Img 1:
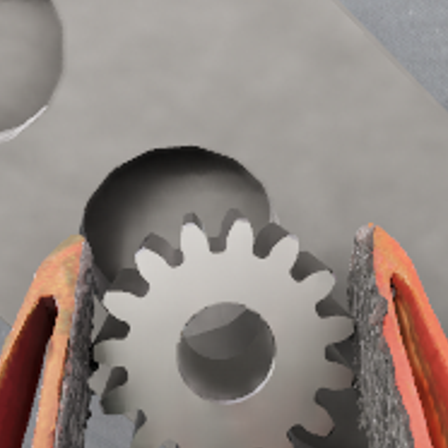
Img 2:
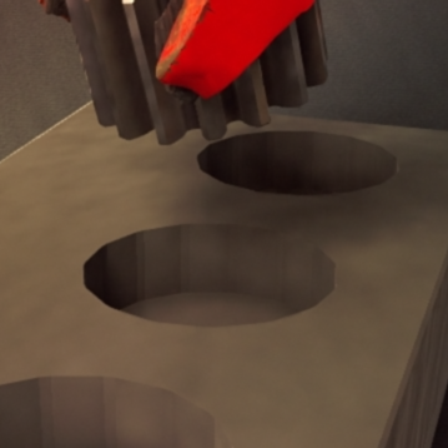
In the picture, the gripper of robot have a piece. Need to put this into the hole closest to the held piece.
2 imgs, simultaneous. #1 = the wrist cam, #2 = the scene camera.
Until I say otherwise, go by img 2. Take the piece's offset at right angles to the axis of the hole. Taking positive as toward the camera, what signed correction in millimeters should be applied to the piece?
+7.3 mm

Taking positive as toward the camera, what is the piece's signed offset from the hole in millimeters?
-7.3 mm

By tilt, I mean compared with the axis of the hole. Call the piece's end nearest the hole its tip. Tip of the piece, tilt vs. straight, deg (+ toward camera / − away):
-9°

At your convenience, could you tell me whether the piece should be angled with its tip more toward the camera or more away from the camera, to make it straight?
Toward

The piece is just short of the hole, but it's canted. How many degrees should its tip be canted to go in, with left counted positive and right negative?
+12°

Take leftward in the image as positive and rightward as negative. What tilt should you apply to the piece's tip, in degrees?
12°
